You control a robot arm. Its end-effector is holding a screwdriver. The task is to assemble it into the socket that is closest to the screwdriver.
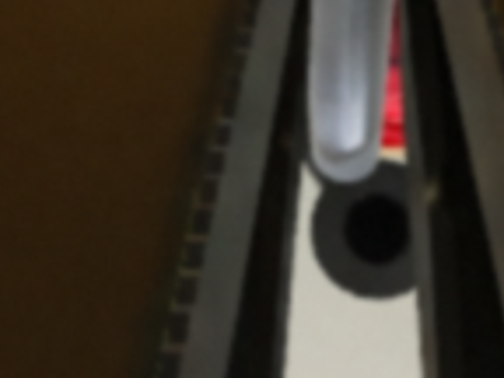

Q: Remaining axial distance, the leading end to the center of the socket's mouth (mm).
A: Can't tell exactly when looking along the axis: probably 17 to 36 mm. A look from the side would settle it.
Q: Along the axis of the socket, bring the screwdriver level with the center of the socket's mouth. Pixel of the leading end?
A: x=343, y=157
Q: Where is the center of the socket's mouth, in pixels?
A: x=378, y=228
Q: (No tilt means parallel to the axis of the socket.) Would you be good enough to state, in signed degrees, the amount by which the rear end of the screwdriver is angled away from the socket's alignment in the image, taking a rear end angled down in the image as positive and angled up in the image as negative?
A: -13°
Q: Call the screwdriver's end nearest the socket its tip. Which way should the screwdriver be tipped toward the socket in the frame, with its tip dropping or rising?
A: rising
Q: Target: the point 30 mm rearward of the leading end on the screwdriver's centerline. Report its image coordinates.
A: x=347, y=50
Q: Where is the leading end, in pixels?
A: x=346, y=147
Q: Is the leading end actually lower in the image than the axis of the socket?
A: No
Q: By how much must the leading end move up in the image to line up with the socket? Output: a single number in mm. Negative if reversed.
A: -8
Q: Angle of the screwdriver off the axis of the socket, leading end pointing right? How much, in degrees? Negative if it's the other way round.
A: 1
